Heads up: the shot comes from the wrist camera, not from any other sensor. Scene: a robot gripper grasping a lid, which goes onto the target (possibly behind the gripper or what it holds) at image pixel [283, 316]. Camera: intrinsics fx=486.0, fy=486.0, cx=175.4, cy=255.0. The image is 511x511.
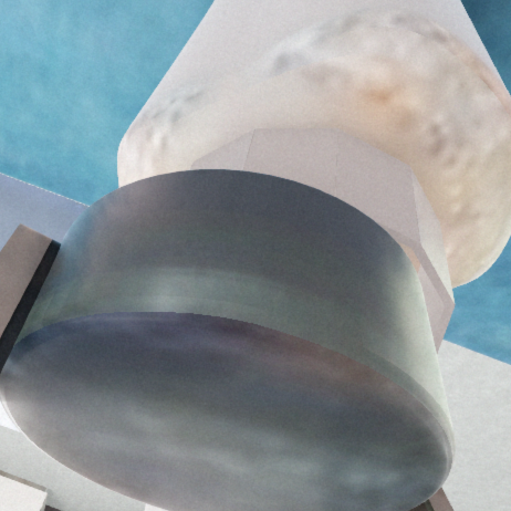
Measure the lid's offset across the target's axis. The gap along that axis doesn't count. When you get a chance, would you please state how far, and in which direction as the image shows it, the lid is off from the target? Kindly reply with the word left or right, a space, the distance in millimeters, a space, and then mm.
left 9.6 mm
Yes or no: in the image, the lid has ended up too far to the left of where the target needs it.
Yes
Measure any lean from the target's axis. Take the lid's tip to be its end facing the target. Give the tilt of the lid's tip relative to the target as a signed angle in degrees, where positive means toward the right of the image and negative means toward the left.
-3.7°
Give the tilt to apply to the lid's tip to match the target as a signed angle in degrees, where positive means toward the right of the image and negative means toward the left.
+3.7°
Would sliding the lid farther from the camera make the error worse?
No
